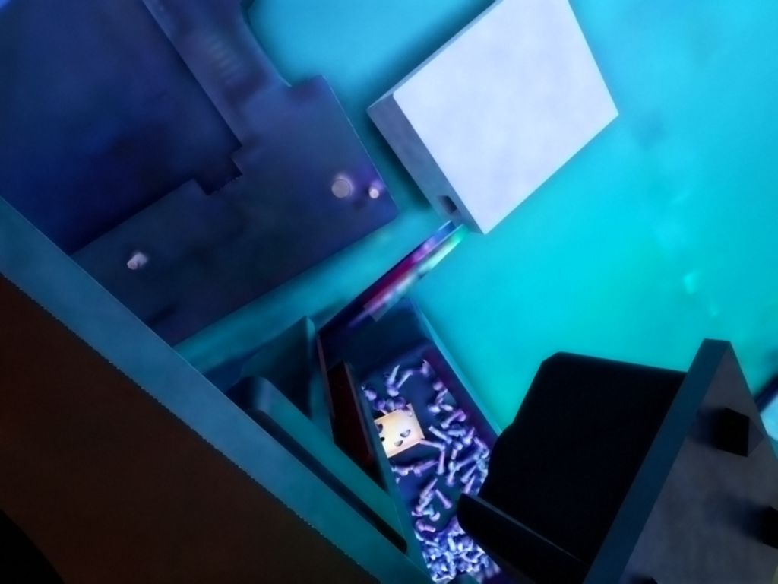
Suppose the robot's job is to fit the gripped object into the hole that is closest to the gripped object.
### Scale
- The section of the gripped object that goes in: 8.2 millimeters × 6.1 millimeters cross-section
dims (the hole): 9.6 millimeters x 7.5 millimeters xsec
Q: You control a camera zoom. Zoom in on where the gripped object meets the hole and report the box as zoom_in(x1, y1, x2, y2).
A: zoom_in(400, 150, 540, 290)
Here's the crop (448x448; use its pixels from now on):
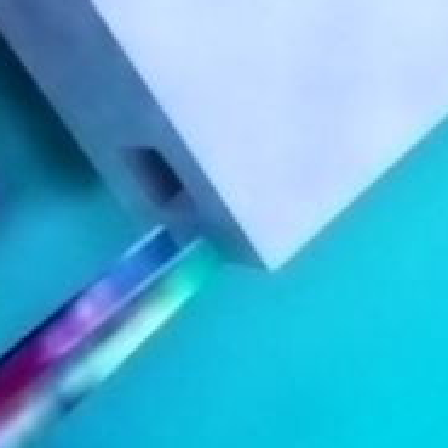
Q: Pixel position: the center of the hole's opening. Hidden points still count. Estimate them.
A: (157, 179)
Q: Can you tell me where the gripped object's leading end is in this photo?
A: (190, 243)
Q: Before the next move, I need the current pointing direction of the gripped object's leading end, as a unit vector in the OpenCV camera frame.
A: [0.73, -0.67, 0.11]
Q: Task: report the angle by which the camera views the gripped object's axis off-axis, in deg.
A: 71°
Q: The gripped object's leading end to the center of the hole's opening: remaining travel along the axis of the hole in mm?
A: 1.1 mm
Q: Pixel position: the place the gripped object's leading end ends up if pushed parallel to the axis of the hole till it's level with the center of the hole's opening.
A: (199, 236)
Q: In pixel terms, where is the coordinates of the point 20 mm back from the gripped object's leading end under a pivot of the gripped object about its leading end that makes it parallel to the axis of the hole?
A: (31, 386)
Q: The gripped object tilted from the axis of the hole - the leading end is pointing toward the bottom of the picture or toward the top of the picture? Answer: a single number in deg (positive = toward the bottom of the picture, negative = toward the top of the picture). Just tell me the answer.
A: -1
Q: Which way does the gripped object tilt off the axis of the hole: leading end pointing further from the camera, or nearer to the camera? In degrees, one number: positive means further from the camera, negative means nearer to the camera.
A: 1
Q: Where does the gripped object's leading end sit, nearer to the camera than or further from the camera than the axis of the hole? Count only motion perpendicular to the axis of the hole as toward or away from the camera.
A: further
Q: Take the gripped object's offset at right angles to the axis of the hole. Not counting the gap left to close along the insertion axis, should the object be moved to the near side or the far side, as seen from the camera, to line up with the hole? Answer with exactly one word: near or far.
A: near
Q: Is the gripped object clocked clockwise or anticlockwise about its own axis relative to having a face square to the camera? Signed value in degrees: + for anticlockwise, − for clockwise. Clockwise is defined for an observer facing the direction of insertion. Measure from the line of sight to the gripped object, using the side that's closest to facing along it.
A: -29
